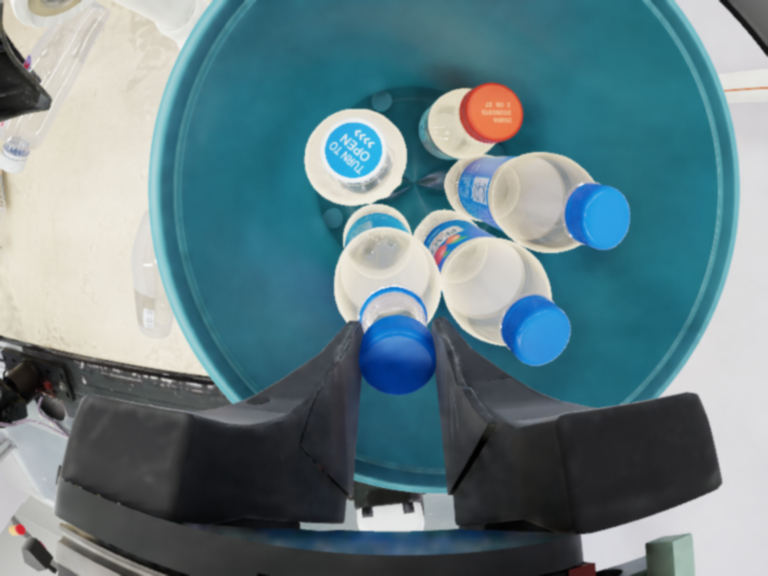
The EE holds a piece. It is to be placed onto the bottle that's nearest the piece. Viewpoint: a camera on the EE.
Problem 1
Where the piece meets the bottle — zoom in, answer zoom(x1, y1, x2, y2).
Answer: zoom(310, 280, 440, 410)
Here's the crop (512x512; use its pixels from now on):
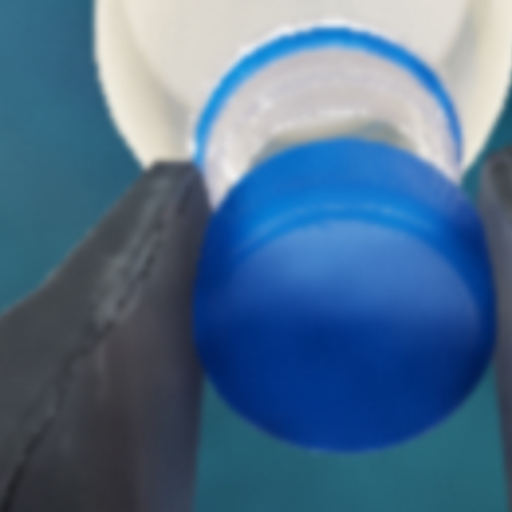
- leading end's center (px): (345, 273)
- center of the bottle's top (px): (339, 210)
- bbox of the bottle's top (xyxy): [220, 100, 454, 313]
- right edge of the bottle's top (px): (455, 188)
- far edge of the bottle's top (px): (358, 311)
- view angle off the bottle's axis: 27 degrees
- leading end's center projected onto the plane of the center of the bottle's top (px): (341, 255)
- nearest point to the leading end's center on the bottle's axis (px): (342, 228)

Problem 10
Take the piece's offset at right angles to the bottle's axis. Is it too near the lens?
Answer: No

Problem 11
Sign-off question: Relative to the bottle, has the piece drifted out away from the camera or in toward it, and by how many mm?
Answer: Out away from the camera, 5 mm

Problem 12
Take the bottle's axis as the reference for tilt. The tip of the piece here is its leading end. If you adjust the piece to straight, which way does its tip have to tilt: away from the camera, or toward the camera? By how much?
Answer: Toward the camera, 3 degrees

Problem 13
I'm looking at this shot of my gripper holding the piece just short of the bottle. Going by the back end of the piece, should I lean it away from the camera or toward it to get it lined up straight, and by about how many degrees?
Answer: Away from the camera, 3°
